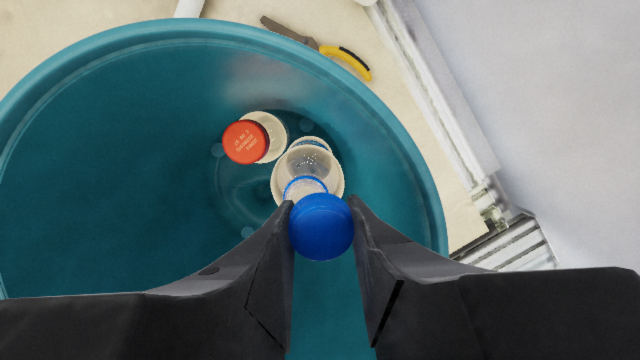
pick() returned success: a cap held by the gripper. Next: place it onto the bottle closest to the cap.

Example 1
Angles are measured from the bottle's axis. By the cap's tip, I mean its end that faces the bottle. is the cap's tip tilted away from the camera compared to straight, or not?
no

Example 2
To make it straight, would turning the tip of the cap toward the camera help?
No

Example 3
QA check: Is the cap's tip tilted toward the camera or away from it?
The tip is tilted 8.1° toward the camera.

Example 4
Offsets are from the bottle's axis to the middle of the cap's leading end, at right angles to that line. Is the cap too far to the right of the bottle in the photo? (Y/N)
Y

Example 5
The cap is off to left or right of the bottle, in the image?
Right

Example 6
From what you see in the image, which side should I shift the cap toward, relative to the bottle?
The left

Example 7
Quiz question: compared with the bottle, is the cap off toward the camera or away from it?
Toward it
